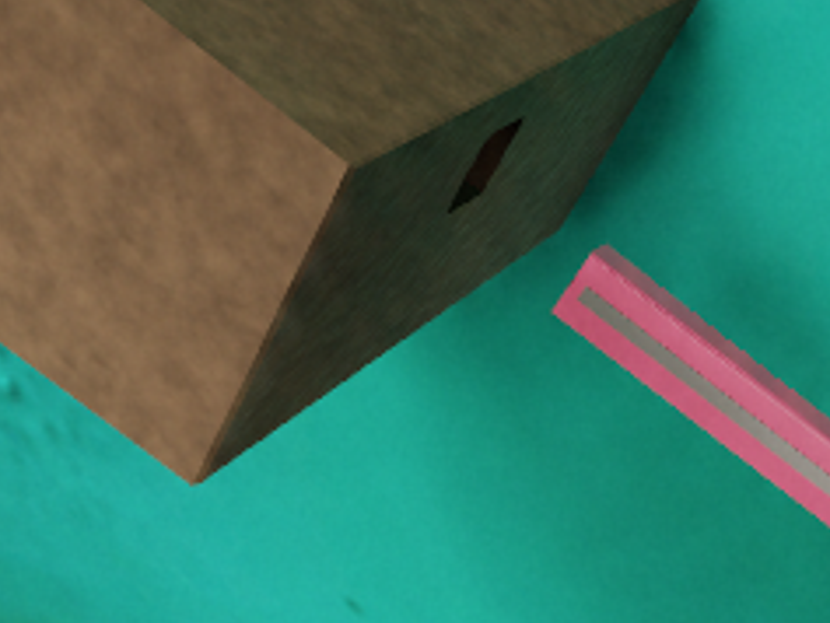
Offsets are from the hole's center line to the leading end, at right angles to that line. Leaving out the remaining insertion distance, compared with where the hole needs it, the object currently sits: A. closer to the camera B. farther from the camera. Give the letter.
A
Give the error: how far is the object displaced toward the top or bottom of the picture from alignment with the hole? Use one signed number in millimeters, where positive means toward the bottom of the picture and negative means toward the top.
+4 mm
